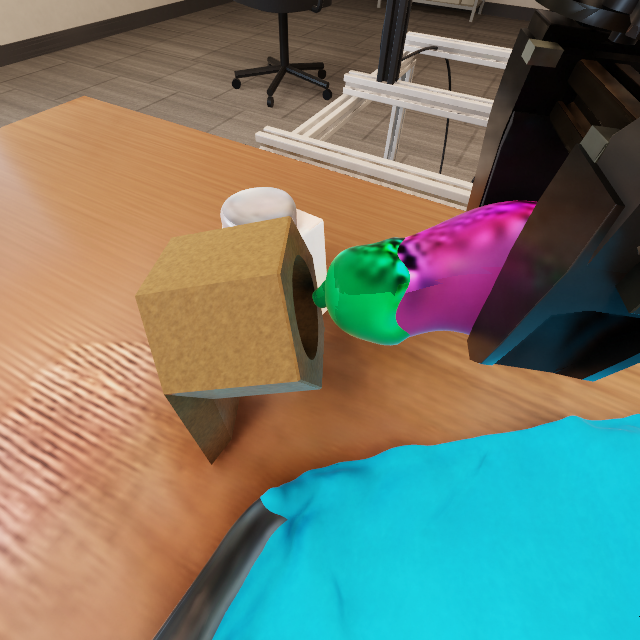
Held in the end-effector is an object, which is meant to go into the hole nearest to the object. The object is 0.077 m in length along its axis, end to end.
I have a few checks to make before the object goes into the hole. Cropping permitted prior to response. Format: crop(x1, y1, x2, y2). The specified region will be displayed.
crop(180, 100, 510, 430)
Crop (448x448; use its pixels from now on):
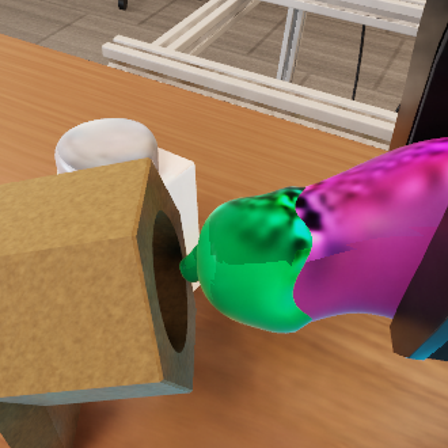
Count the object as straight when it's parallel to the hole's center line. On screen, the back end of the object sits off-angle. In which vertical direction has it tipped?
Down
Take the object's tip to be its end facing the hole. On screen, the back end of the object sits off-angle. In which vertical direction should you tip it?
Up
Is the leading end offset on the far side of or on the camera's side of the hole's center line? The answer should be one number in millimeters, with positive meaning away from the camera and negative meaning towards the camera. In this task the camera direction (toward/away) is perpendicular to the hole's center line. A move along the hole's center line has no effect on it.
0
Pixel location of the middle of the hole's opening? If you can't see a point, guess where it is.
[173, 281]
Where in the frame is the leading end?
[180, 269]
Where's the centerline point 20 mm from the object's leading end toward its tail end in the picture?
[281, 262]
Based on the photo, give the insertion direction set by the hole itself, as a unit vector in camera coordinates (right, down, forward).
[-0.98, 0.12, 0.18]
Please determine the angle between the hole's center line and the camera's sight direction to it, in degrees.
78
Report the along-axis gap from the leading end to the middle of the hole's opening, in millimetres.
2
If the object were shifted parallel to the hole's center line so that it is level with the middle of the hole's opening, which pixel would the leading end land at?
[171, 270]
